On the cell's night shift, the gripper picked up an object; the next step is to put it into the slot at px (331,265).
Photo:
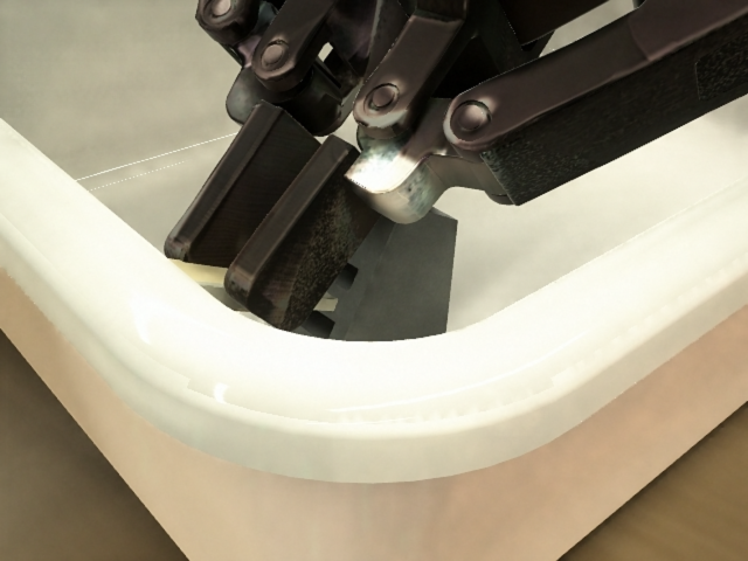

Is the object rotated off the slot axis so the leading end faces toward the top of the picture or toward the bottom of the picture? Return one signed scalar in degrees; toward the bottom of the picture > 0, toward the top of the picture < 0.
-1

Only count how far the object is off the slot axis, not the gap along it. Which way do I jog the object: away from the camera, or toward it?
away

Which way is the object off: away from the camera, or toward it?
toward

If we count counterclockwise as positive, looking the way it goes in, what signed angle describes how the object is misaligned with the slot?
3°

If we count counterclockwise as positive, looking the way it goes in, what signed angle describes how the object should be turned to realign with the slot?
-3°

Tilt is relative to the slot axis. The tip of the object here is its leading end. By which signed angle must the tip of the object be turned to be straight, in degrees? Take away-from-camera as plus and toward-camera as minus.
-8°

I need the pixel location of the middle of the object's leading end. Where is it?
(317, 294)

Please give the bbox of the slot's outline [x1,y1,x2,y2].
[307, 245, 357, 289]

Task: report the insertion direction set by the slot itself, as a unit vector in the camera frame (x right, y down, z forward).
[0.63, 0.10, 0.77]

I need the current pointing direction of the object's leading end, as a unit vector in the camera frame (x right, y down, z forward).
[0.52, 0.07, 0.85]

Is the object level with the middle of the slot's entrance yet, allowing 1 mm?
No

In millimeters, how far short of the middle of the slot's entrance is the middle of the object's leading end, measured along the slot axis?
7.8 mm

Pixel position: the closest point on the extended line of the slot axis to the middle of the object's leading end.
(309, 262)

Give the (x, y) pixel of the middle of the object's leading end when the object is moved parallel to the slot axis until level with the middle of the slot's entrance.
(339, 297)
